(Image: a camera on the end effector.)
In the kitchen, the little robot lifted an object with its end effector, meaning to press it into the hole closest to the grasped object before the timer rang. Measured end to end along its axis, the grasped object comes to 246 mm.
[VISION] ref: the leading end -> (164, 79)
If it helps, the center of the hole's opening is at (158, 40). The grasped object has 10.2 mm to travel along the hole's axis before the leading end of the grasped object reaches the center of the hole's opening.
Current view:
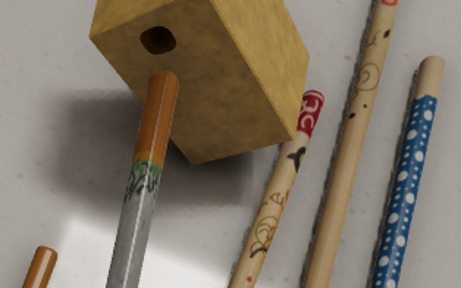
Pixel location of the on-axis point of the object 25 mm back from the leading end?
(144, 176)

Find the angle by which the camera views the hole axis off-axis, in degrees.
48.5

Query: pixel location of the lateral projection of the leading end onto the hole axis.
(149, 78)

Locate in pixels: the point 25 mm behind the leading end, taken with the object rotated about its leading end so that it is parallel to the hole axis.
(144, 174)

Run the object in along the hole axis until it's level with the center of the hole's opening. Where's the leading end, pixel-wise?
(172, 42)

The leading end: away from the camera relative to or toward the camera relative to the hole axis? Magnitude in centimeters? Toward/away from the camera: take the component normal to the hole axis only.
0.04 cm toward
